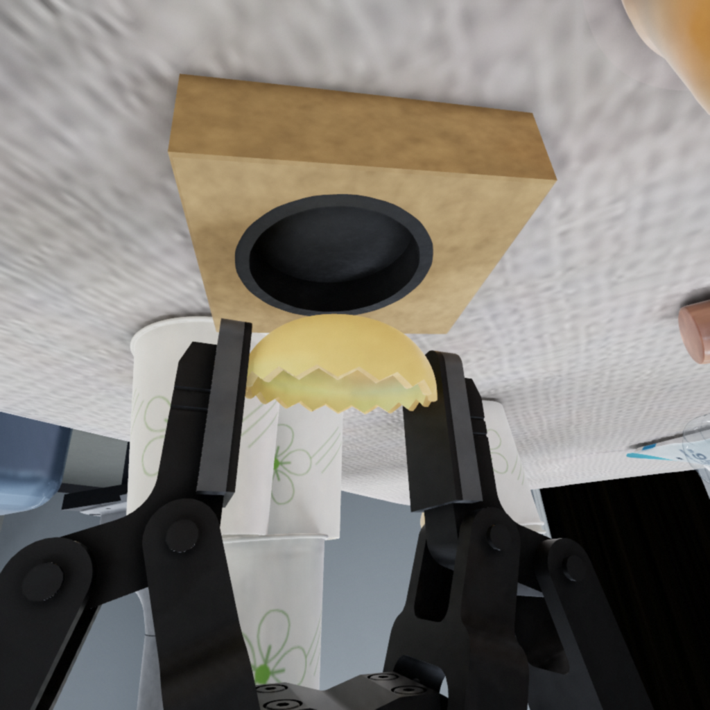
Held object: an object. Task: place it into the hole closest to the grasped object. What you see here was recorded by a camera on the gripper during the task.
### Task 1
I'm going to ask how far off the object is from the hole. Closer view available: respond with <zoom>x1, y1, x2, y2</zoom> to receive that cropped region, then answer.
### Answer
<zoom>220, 110, 540, 430</zoom>
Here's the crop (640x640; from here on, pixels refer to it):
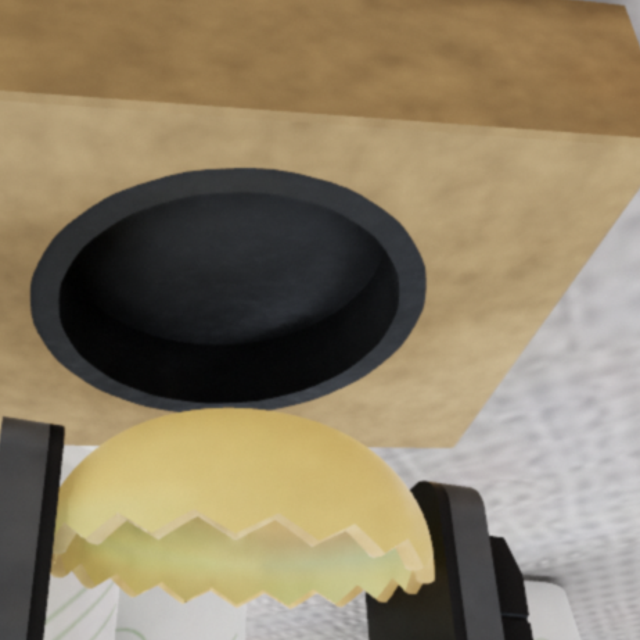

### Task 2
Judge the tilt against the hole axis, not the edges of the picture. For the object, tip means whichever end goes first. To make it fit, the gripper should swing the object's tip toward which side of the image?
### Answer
Left

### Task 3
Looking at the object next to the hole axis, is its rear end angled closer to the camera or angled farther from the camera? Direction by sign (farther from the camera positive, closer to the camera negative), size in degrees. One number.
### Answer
9
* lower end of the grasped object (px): (244, 434)
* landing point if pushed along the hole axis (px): (235, 313)
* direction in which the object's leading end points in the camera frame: [0.04, -0.96, 0.28]
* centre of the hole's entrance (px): (231, 315)

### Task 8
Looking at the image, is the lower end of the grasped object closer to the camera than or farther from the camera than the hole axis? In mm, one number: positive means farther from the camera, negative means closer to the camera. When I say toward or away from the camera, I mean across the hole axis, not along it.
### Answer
-0.4

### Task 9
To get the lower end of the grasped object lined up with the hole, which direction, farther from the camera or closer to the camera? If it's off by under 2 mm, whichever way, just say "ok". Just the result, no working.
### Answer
ok
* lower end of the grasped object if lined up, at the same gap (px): (239, 436)
